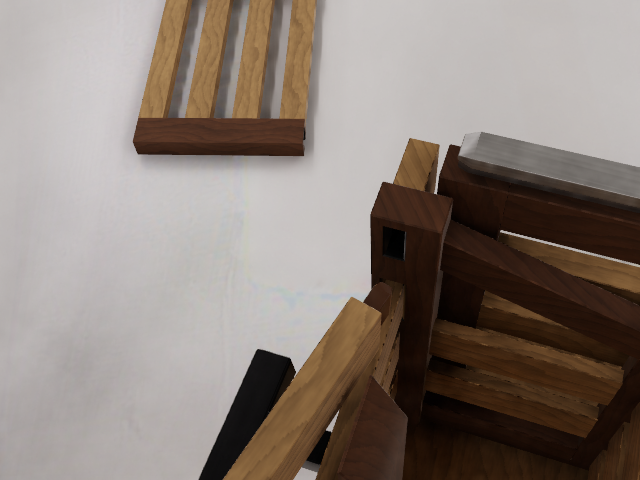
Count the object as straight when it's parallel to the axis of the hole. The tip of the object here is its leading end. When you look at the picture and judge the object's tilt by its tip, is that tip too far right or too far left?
The tip is too far right.
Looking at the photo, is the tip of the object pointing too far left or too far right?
It's pointing too far right.
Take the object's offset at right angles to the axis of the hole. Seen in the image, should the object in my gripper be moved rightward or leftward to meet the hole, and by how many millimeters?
Leftward, 2.4 mm
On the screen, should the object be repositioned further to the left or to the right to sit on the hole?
It should be repositioned further to the left.
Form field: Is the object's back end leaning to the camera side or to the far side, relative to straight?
The back end leans 2° to the far side.
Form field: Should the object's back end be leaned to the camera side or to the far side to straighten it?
The back end should be leaned 2° to the camera side.
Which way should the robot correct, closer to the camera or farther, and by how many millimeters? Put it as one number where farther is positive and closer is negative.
+2.3 mm
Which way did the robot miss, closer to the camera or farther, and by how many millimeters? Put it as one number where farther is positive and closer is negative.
-2.3 mm
